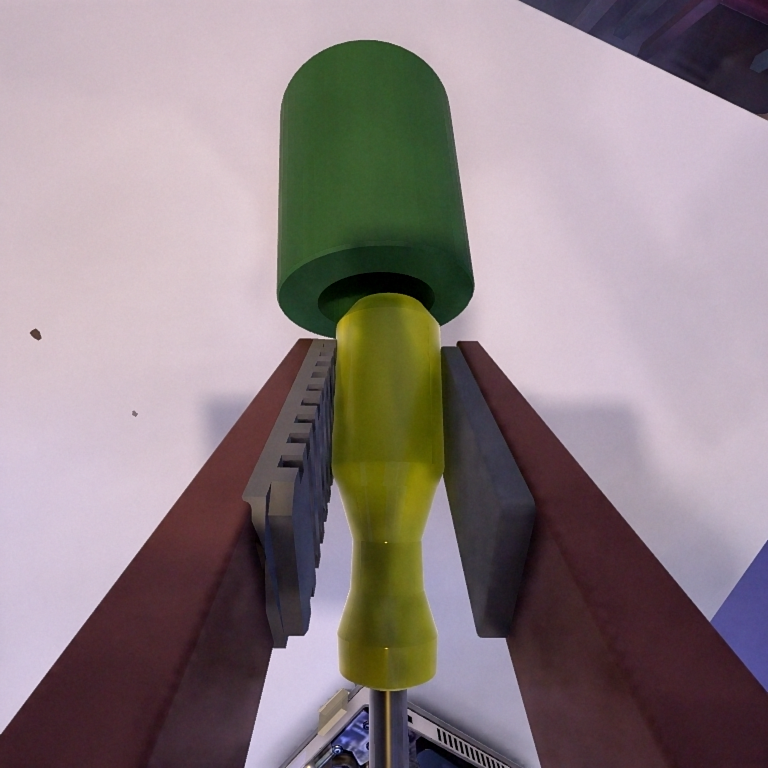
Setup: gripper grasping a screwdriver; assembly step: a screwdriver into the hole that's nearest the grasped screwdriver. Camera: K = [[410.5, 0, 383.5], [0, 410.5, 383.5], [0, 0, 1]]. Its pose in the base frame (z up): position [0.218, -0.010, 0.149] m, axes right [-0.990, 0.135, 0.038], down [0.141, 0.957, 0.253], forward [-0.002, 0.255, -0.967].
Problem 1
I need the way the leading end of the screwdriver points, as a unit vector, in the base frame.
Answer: [-0.14, -0.83, -0.53]

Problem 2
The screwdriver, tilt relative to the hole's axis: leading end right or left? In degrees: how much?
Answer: 3.4° right

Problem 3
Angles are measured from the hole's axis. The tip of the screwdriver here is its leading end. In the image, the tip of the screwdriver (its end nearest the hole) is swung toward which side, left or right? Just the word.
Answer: right

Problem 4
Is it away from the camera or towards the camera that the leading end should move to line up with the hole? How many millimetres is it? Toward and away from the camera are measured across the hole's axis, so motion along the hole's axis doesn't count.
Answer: 0.3 mm towards

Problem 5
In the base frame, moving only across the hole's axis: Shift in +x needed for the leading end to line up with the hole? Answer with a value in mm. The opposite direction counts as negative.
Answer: 2.0

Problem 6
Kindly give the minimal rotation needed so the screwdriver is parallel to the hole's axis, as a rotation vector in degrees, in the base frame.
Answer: [-1, -2, 3]

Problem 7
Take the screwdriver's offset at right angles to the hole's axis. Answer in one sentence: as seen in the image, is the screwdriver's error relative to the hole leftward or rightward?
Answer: Its error is rightward.

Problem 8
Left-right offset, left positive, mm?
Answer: -2.0 mm
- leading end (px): (387,309)
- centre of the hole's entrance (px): (376,304)
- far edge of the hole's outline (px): (378,328)
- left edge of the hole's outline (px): (318,308)
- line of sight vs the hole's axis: 61.9°
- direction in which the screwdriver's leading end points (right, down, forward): [0.00, -0.95, 0.30]
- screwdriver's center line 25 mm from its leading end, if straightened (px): (397,443)
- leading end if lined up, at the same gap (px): (376,310)
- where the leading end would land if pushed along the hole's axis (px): (387,304)
